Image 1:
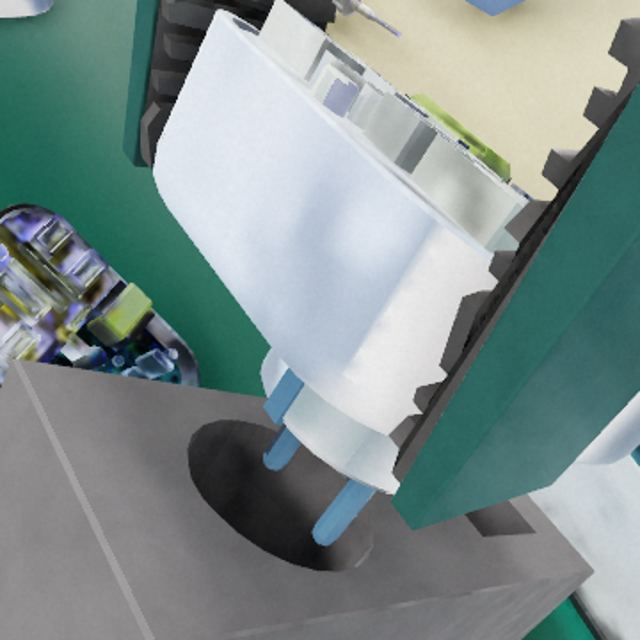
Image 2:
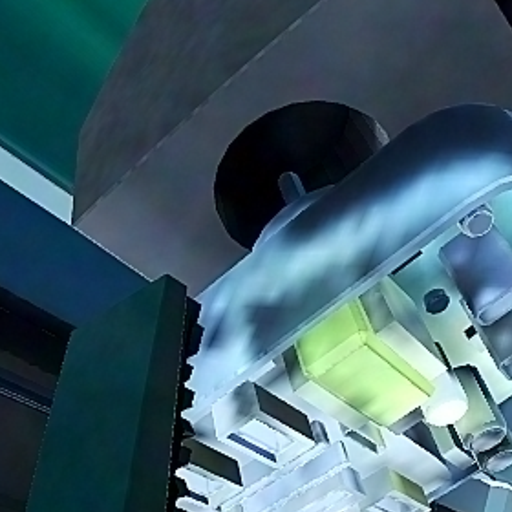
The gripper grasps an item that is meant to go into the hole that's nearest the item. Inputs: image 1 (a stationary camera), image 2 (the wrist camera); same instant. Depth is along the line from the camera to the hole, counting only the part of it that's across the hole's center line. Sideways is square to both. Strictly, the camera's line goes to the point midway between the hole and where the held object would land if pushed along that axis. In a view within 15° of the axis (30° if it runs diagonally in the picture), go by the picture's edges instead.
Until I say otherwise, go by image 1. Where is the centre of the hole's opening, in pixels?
(286, 490)

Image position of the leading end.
(293, 502)

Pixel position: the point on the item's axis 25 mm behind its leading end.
(369, 399)

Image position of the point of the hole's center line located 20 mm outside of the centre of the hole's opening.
(342, 411)

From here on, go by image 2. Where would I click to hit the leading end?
(314, 203)

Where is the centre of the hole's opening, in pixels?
(306, 185)

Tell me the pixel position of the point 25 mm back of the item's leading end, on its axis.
(347, 276)

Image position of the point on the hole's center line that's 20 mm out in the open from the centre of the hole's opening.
(331, 241)

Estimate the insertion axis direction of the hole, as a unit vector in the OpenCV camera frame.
[-0.16, -0.64, 0.75]

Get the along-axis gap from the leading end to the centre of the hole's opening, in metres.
0.0011

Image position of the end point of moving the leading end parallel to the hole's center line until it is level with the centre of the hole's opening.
(312, 200)

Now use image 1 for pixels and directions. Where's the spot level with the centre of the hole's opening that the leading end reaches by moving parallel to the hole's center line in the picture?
(290, 506)

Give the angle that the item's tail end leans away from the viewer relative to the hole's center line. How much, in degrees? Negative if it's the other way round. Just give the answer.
0

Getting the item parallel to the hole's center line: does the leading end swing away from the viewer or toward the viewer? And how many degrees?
0°

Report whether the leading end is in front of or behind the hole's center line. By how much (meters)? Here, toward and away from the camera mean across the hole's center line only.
0.0036 m in front

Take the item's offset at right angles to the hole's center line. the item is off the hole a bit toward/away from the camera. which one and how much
toward, 3.6 mm

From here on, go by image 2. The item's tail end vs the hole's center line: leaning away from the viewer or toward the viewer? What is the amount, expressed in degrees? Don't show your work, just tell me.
0°
